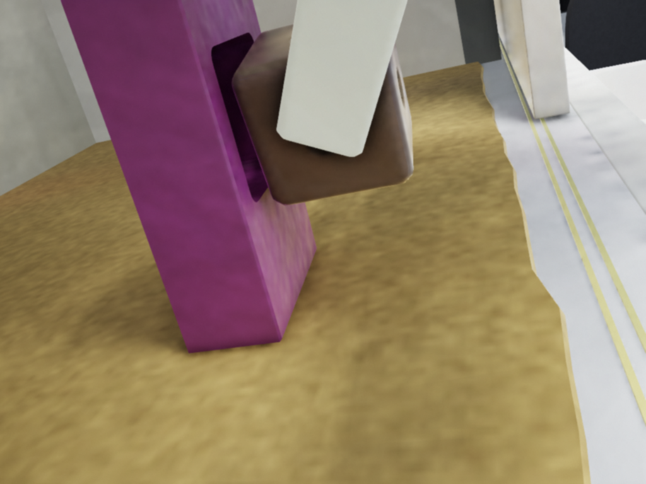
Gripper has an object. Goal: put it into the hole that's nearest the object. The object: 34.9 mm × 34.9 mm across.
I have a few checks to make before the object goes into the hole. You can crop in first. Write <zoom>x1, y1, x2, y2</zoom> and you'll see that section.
<zoom>130, 0, 450, 320</zoom>
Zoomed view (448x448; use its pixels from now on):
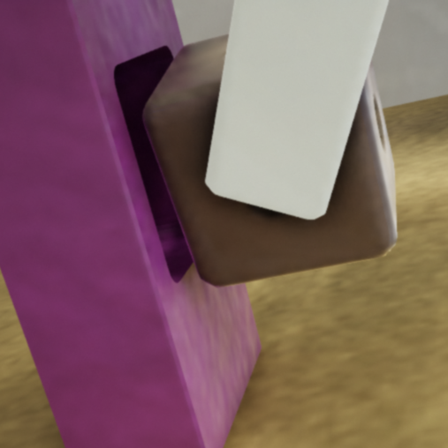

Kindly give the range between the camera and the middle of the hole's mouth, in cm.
16.5 cm

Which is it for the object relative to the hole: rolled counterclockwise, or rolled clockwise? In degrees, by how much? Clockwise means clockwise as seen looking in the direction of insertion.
counterclockwise, 11°

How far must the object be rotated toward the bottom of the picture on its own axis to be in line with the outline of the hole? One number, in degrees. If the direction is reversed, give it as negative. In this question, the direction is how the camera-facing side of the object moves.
-11

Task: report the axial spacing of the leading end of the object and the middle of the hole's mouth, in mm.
2.5 mm

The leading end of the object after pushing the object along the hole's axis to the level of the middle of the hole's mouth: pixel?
(174, 169)

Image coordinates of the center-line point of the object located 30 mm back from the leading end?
(351, 129)

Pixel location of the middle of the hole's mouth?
(171, 158)

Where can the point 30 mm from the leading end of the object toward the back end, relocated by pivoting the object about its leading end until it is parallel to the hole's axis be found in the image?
(351, 132)

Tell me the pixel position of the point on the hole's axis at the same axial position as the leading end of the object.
(184, 156)

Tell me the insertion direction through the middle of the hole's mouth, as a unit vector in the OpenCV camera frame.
[-0.96, 0.15, 0.23]

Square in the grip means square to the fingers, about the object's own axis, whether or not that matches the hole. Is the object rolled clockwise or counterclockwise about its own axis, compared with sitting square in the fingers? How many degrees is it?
counterclockwise, 4°

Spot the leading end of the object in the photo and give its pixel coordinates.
(187, 166)

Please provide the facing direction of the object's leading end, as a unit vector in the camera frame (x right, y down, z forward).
[-0.96, 0.17, 0.23]

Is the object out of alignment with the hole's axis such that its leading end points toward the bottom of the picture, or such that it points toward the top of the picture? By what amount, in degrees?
down, 1°

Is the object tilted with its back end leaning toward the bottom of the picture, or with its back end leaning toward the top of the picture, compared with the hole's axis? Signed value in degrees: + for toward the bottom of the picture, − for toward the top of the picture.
-1

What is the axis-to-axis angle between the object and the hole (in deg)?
1°
